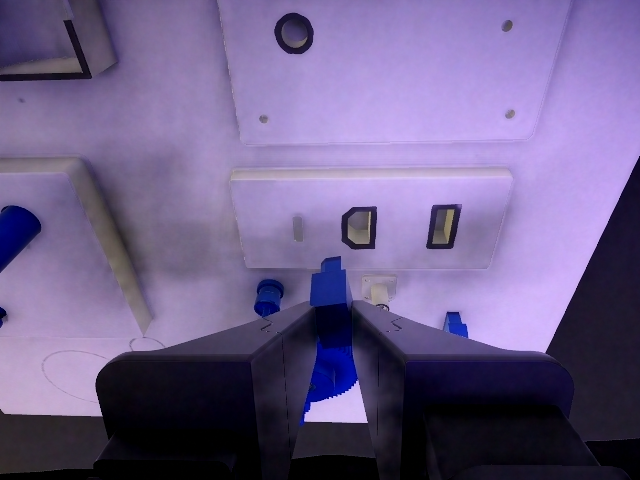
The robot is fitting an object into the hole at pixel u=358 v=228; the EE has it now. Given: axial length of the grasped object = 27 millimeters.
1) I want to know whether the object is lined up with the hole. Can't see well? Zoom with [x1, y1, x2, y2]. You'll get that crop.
[240, 140, 460, 360]
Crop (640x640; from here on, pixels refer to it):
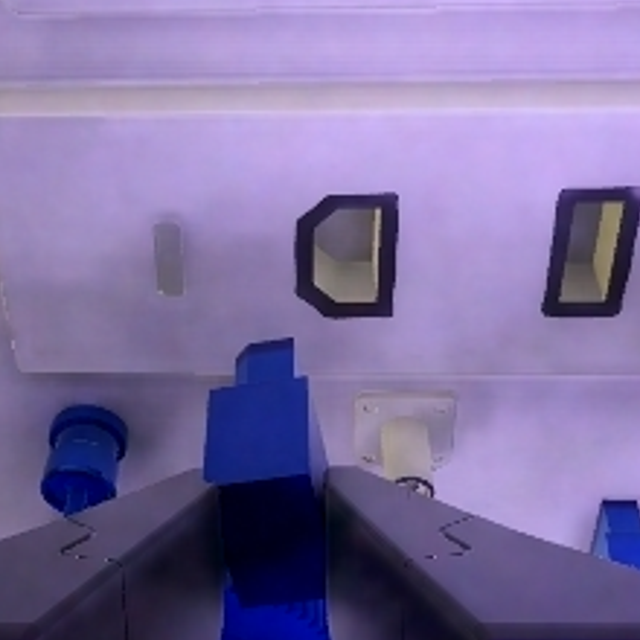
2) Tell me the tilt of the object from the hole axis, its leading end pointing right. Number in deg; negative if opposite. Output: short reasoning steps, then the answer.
Leading end at (275, 389)
20 mm back along its center line: (274, 501)
If it were straight, that would be at (271, 504)
The difference has a component of 2.4 px right
At about 8.48 px/mm, that's 2.4 / 8.48 = 0.3 mm
Its tail end leans asin(0.3 / 20) = 1° that way, so its leading end points left
=> -1
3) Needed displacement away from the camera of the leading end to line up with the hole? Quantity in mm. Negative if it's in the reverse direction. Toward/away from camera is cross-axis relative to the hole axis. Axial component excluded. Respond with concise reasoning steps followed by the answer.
Leading end at (275, 389), hole at (346, 258)
Gap along the axis ≈ 33.0 mm
Pushed straight in, it lands at (279, 242)
Its miss has a component of 16.6 px closer to the camera
Scale that way ≈ 5.28 px/mm
Offset = 16.6 / 5.28 = 3.1 mm
=> 3.1
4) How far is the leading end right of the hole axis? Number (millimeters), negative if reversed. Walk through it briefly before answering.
Leading end at (275, 389), hole at (346, 258)
Gap along the axis ≈ 33.0 mm
Pushed straight in, it lands at (279, 242)
Its miss has a component of 66.6 px left
Scale that way ≈ 6.54 px/mm
Offset = 66.6 / 6.54 = 10.2 mm
=> -10.2
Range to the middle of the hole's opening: 18.6 cm
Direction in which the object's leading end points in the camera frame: [0.03, -0.59, 0.80]
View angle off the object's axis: 41°
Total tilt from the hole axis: 2°
